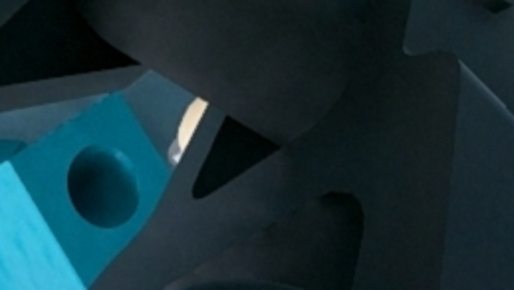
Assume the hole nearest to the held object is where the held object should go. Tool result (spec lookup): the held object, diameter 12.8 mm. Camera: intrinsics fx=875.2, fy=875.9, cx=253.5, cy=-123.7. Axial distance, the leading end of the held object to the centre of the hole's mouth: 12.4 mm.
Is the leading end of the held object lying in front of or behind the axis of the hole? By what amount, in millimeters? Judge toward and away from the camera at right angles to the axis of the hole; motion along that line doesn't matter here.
Behind, 6 mm
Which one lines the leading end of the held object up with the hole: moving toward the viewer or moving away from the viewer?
Toward
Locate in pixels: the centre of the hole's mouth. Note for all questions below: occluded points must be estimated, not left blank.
[104, 185]
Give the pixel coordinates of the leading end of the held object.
[175, 156]
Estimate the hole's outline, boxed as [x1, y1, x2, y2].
[67, 144, 140, 228]
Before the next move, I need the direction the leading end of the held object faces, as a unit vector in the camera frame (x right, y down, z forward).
[-0.61, 0.52, 0.60]
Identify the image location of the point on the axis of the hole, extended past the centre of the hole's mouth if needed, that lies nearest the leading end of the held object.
[142, 161]
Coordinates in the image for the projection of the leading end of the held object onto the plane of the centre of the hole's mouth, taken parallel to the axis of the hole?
[136, 179]
